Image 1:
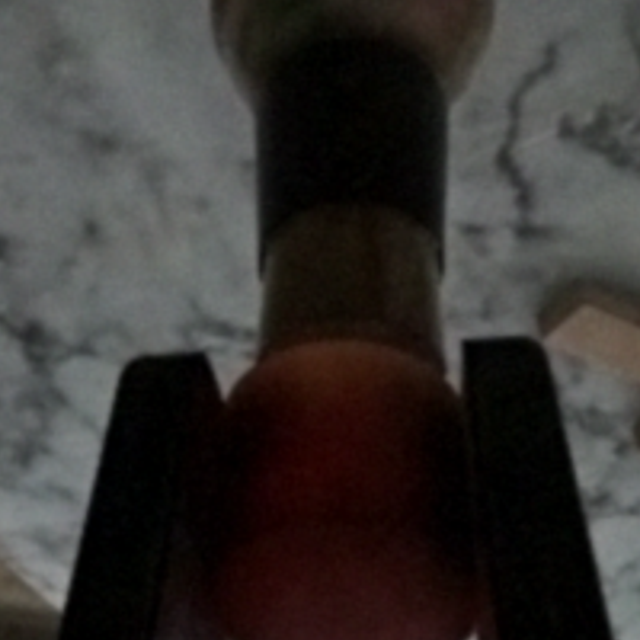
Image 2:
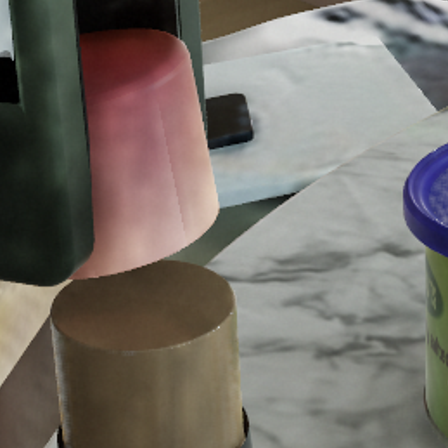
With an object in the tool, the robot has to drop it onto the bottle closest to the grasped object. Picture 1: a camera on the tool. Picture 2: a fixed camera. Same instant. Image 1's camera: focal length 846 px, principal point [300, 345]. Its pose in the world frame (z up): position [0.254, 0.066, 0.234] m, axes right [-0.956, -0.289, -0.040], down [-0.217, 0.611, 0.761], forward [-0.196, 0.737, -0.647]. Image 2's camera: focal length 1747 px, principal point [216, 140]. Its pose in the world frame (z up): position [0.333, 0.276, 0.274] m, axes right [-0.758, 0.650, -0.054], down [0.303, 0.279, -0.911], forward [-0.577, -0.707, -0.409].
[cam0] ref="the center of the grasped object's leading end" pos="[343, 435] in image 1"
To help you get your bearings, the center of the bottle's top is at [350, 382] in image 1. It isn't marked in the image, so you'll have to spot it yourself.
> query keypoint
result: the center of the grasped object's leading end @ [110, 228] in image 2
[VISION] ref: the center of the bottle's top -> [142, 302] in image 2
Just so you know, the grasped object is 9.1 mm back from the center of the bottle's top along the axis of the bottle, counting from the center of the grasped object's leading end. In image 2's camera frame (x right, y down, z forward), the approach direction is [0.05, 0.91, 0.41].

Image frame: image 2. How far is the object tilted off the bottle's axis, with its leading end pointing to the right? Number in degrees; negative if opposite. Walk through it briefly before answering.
Leading end at [110, 228]
10 mm back along its center line: [90, 146]
If it were straight, that would be at [103, 147]
The difference has a component of 13.0 px to the left
At about 9.12 px/mm, that's 13.0 / 9.12 = 1.4 mm
Its rear end leans asin(1.4 / 10) = 8° that way, so its leading end points to the right
=> 8
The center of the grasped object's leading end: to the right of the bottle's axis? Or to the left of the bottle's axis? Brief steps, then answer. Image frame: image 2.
Leading end at [110, 228], bottle at [142, 302]
Gap along the axis ≈ 9.1 mm
Pushed straight on, it lands at [116, 299]
Its miss has a component of 25.5 px to the left
Scale that way ≈ 8.79 px/mm
Offset = 25.5 / 8.79 = 2.9 mm
=> Left
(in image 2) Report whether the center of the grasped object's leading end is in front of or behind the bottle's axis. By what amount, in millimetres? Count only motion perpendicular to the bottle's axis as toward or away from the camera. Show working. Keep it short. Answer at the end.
Image 2: leading end at [110, 228], bottle at [142, 302]
Image 1: leading end at [343, 435], bottle at [350, 382]
Let g be the gap along the axis, d the offset away from image 2's camera, and s the offset to the right in image 2
s ≈ -2.9 mm
In image 2 it looks 8.5 mm out along the axis: 0.87 g + 0.49 d = 8.5
In image 1 it looks -0.7 mm across the axis (right is positive): 0.82 d + 0.57 s = -0.7
Solving: g = 9.1 mm, d = 1.2 mm
=> Behind, 1.2 mm
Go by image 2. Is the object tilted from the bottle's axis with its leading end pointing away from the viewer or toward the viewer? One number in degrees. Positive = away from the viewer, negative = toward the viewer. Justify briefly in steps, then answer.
If it were straight, the object would be seen about 63° from end-on
It's seen about 68° from end-on
Its rear end leans 68 - 63 = 5° away from the viewer, so its leading end points toward the viewer
=> -5
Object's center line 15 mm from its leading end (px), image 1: [337, 561]
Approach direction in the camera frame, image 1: [0.04, -0.76, 0.65]
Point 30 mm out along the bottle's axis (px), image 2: [122, 56]
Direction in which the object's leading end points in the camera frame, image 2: [0.20, 0.92, 0.35]
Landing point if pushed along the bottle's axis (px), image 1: [343, 364]
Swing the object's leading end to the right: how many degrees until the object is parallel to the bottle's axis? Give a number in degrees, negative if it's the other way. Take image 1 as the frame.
-1
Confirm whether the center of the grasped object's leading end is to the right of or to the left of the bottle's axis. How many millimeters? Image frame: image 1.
Left, 0.7 mm
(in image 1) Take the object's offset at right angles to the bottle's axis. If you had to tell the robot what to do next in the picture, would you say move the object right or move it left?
I'd say move it right.
